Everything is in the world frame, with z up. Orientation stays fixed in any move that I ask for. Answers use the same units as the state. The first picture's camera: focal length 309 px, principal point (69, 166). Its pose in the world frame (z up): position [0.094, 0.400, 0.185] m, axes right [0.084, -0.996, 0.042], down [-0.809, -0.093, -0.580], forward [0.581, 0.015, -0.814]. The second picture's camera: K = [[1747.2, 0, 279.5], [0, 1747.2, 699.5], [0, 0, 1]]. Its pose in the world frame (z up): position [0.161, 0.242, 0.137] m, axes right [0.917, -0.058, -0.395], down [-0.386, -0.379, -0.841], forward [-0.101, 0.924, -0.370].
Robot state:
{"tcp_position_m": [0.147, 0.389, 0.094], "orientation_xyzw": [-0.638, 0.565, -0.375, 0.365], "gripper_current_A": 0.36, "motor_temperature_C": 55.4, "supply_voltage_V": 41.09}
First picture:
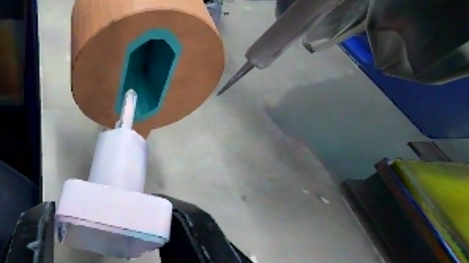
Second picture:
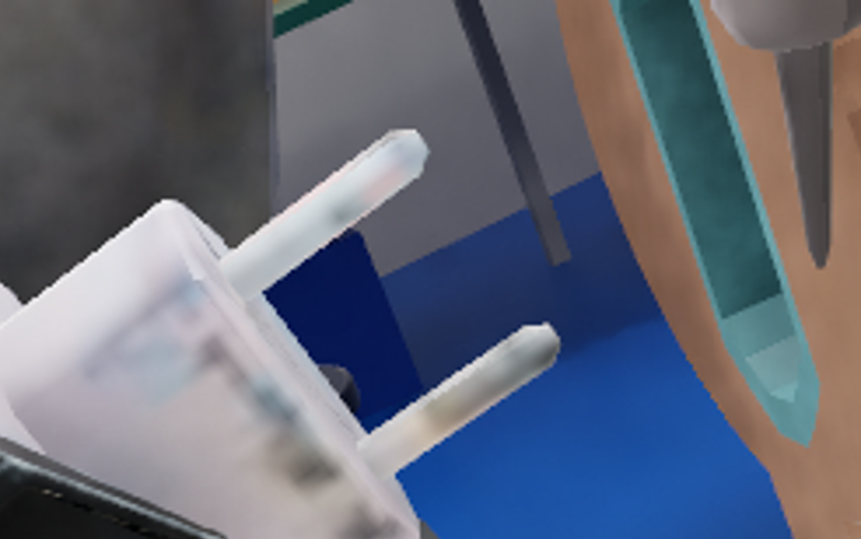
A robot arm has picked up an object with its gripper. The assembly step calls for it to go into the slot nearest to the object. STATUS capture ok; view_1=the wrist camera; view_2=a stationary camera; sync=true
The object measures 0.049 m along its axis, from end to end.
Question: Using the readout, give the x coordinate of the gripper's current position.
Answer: 0.147 m

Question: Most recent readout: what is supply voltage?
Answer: 41.09 V

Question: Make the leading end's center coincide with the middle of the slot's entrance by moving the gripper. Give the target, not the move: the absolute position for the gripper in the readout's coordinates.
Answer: [0.163, 0.381, 0.093]
